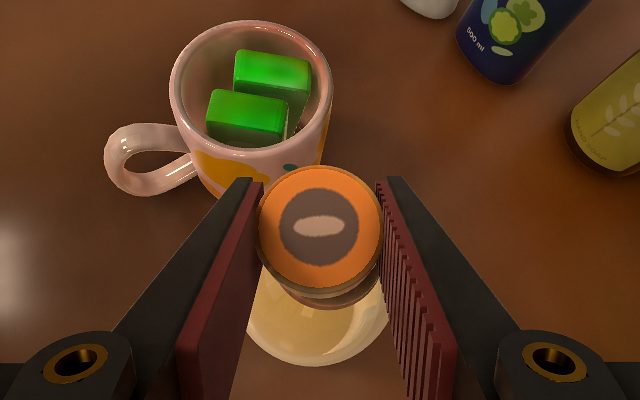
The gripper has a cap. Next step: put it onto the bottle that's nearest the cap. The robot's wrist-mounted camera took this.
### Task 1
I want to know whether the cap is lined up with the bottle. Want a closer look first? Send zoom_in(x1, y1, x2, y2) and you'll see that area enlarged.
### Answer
zoom_in(180, 130, 430, 380)
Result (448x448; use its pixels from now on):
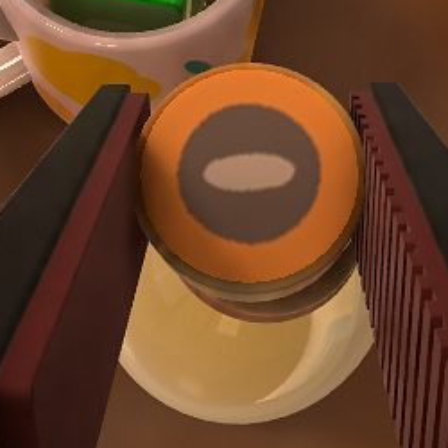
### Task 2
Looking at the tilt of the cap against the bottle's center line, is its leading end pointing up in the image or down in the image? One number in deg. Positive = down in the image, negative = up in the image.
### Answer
-4
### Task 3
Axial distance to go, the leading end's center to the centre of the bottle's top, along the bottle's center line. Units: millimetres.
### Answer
Hard to tell when looking along the axis: about 1 to 15 mm. A look from the side would settle it.
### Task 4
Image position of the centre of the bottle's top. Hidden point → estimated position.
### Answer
(268,211)
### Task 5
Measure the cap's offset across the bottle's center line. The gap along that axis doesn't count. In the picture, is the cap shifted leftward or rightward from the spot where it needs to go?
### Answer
It's shifted leftward.
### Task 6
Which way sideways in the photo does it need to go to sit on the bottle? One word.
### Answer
right
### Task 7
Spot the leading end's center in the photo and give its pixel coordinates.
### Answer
(250,191)
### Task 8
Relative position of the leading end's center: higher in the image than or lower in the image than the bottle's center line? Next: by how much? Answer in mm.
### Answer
0 mm
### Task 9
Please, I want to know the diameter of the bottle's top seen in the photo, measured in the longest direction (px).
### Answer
202 px
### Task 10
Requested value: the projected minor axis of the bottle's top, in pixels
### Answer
193 px
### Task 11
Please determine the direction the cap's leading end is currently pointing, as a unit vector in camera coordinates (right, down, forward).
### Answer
[0.01, 0.27, 0.96]
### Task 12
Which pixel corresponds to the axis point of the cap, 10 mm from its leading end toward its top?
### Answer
(249,177)
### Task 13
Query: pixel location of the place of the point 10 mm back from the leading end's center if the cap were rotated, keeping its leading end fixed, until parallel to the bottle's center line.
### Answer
(256,173)
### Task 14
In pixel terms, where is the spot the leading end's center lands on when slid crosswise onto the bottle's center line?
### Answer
(277,192)
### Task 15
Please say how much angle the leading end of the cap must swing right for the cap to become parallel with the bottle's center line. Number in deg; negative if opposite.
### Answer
-6
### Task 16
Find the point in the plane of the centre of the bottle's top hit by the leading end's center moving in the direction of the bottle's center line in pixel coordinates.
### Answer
(243,210)
